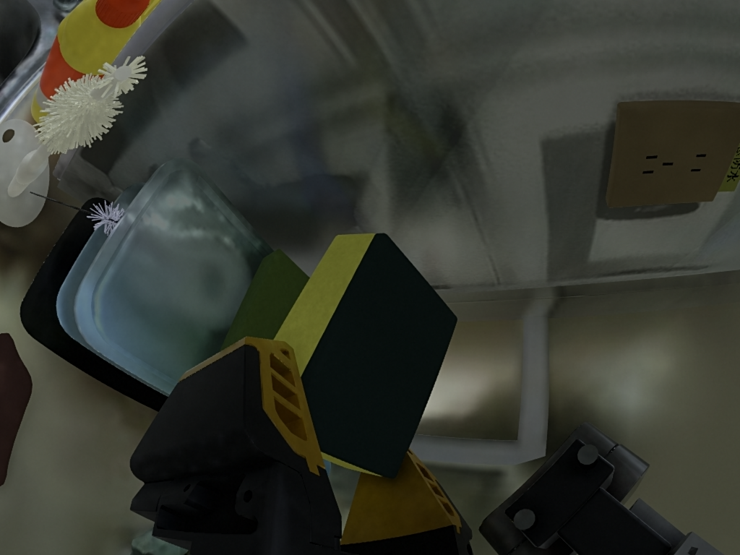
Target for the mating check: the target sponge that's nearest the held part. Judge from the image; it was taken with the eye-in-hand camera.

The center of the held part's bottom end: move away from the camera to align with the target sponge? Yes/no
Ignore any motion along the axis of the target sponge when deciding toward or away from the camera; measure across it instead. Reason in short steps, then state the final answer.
Leading end at [347, 355], target sponge at [289, 350]
Gap along the axis ≈ 48.6 mm
Pushed straight on, it lands at [276, 350]
Its miss has a component of 12.7 px towards the camera
Scale that way ≈ 1.15 px/mm
Offset = 12.7 / 1.15 = 11.0 mm
Final answer: yes
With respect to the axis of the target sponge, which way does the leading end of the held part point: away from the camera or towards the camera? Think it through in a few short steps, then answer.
Leading end at [347, 355]
20 mm back along its center line: [377, 356]
If it were straight, that would be at [383, 357]
The difference has a component of 4.7 px towards the camera
At about 0.98 px/mm, that's 4.7 / 0.98 = 4.8 mm
Its tail end leans asin(4.8 / 20) = 14° that way, so its leading end points away from the camera
Final answer: away
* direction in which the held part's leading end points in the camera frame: [-0.74, 0.13, 0.66]
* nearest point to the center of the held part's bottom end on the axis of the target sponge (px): [358, 355]
